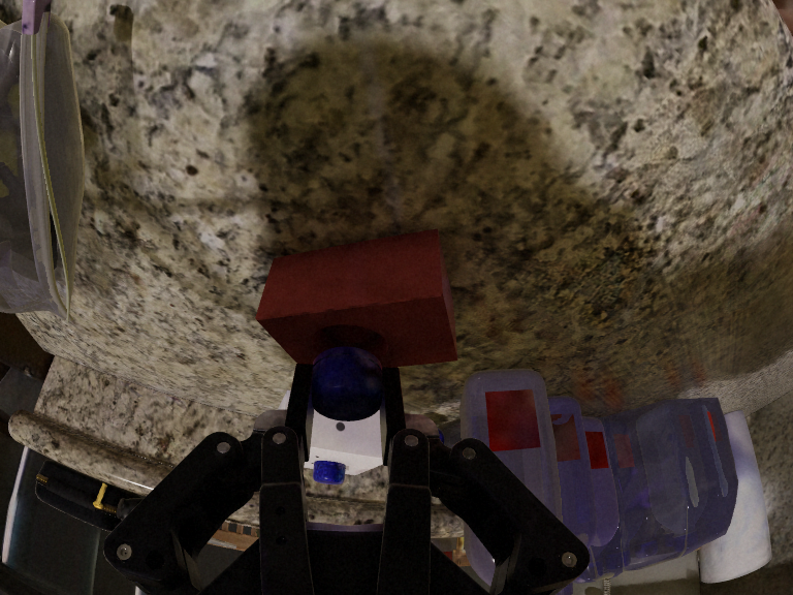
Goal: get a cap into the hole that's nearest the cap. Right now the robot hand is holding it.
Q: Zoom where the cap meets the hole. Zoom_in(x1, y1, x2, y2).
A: zoom_in(300, 310, 430, 440)
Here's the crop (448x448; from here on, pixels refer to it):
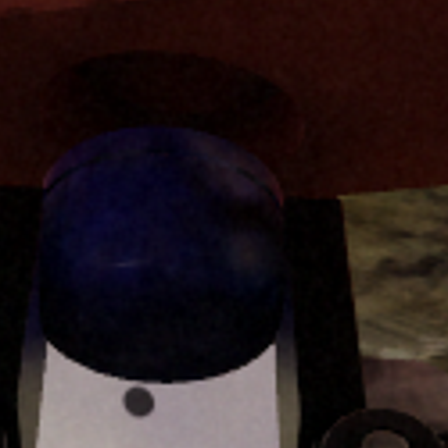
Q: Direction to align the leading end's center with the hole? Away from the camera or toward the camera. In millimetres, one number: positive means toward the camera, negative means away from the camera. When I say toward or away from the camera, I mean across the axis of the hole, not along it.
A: 3.6
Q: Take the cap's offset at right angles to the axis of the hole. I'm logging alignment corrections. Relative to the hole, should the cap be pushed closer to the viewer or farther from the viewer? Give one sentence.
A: It should be pushed closer to the viewer.
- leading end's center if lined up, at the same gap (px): (163, 193)
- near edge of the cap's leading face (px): (168, 126)
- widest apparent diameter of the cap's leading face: 242 px
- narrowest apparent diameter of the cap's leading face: 148 px
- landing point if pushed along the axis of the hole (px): (169, 137)
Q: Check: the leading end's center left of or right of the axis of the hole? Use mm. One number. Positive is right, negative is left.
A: 0.0
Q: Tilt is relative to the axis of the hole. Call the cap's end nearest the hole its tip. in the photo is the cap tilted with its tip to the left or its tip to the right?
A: left
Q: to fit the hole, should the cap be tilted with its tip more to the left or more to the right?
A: right
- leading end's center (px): (161, 205)
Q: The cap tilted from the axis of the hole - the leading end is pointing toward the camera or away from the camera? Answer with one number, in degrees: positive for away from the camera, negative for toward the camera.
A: 12
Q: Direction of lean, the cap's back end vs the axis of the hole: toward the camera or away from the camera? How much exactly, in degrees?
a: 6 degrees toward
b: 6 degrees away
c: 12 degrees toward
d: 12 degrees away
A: c
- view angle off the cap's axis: 52 degrees
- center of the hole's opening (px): (170, 123)
